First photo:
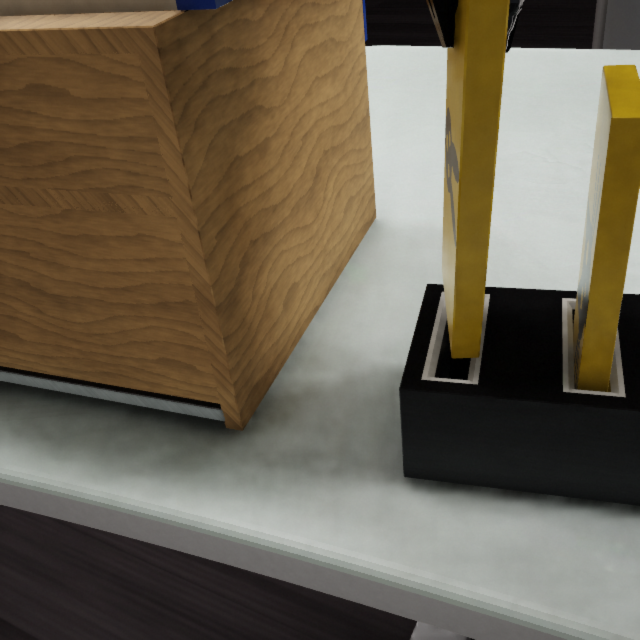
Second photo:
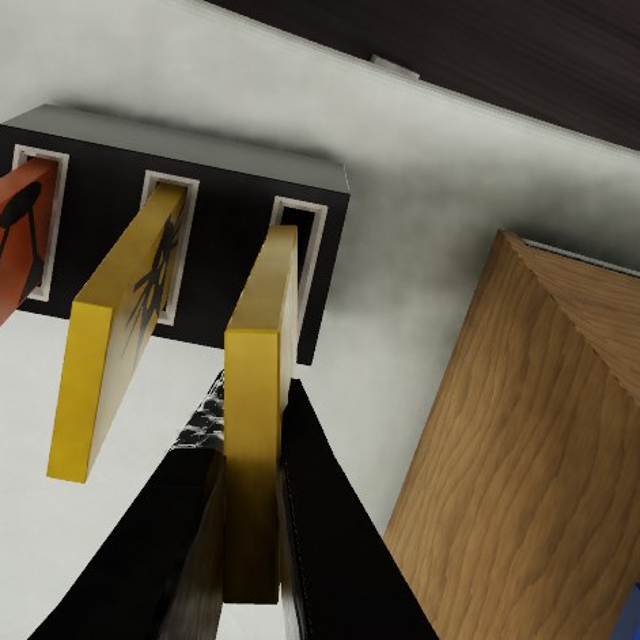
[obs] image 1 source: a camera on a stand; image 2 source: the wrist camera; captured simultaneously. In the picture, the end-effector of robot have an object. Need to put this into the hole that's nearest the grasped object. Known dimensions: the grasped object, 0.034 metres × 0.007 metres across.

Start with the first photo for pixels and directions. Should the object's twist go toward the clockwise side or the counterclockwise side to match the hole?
clockwise
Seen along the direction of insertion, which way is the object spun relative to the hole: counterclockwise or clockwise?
It's spun counterclockwise.
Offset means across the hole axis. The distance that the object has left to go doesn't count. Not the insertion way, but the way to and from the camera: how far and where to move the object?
2.0 mm closer to the camera
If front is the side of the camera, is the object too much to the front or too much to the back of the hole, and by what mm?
Too much to the back, 2.0 mm.
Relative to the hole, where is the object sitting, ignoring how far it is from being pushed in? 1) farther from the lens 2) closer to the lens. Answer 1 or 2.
1
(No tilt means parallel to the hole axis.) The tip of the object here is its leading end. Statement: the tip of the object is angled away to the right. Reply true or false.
false
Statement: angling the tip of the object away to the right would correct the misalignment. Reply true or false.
true
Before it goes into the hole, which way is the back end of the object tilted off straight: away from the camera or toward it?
The back end is tilted 11.5° toward the camera.
